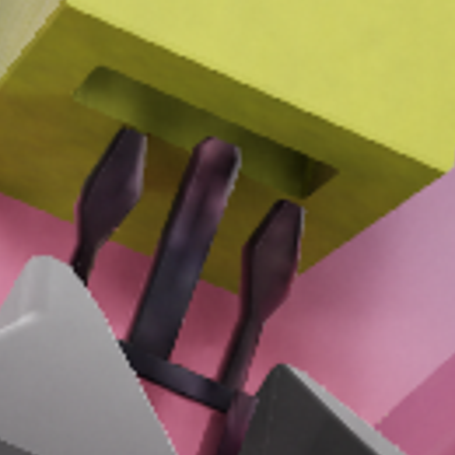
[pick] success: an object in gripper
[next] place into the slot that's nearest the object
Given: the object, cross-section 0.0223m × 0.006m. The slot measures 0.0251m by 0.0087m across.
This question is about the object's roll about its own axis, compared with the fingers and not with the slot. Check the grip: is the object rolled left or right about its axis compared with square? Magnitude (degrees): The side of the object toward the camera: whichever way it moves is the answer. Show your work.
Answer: Across its leading end, its midline runs from (201, 134) to (241, 152)
Square in the fingers, that would run from (201, 134) to (241, 152)
So it's rolled about 0°
Final answer: 0°

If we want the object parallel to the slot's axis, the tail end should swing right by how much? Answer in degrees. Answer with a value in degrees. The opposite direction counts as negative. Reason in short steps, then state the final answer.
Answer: Leading end at (221, 143)
20 mm back along its center line: (145, 348)
If it were straight, that would be at (167, 341)
The difference has a component of 19.1 px left
At about 11.36 px/mm, that's 19.1 / 11.36 = 1.7 mm
Its tail end leans asin(1.7 / 20) = 5° that way, so its leading end points right
Final answer: 5

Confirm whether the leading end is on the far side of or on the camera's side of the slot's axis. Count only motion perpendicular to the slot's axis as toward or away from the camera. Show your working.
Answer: Leading end at (221, 143), slot at (203, 133)
Gap along the axis ≈ 1.2 mm
Pushed straight in, it lands at (224, 132)
Its miss has a component of 7.4 px towards the camera
Scale that way ≈ 4.9 px/mm
Offset = 7.4 / 4.9 = 1.5 mm
Final answer: Camera's side

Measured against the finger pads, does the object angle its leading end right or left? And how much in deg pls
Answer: 1° left

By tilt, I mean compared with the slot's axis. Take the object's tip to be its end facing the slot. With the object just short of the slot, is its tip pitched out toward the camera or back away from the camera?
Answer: Out toward the camera
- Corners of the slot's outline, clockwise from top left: (99, 63), (342, 170), (303, 200), (68, 97)
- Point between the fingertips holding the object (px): (138, 370)
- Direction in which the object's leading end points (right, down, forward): [0.37, -0.88, 0.30]
